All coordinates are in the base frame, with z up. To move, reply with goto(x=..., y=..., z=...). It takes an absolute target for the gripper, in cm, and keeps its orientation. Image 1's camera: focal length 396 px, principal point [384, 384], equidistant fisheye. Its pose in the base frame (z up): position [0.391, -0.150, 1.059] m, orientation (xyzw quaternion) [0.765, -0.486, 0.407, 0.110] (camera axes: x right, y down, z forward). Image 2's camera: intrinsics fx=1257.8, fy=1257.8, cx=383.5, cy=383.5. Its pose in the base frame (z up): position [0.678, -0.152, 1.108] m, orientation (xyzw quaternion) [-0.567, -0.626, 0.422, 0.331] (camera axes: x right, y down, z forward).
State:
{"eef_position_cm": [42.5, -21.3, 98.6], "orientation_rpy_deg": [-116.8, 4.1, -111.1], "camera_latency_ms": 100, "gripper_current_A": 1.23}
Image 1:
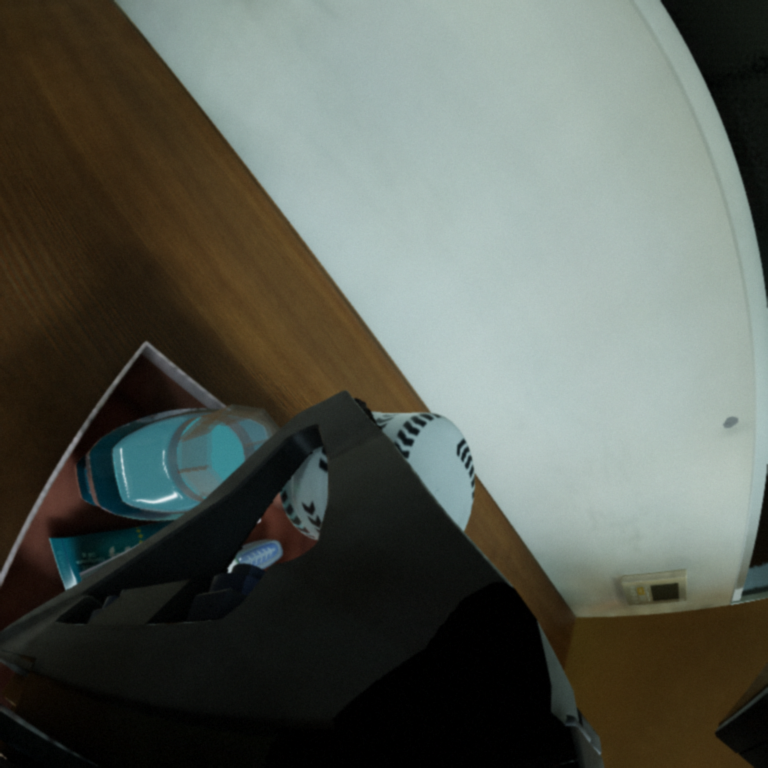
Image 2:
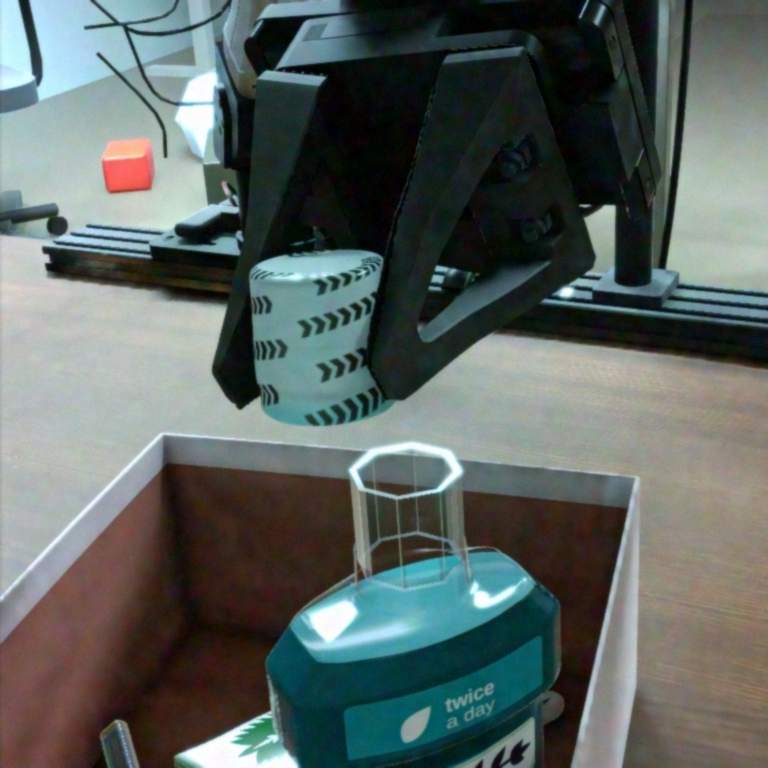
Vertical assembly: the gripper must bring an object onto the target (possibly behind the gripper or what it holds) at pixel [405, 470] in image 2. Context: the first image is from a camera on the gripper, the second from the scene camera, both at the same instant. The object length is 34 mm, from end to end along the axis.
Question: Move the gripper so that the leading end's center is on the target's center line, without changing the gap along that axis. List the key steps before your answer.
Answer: Now at [42.5, -21.3, 98.6]
Move by [0.2, 1.7, 0.0]
x: 42.5 + 0.2 = 42.7
y: -21.3 + 1.7 = -19.6
z: 98.6 + 0.0 = 98.6
So: goto(x=42.7, y=-19.6, z=98.6)

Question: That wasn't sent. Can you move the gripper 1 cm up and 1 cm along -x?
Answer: goto(x=41.5, y=-21.3, z=99.6)
